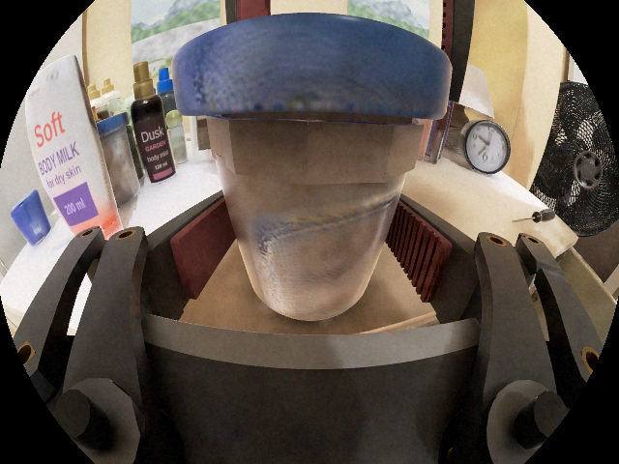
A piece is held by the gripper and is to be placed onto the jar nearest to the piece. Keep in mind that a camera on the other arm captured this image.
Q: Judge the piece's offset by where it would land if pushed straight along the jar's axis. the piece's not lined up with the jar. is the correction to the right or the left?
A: to the right
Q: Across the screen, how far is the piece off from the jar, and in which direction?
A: 2 mm to the left
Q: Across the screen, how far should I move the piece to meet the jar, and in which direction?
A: 2 mm to the right
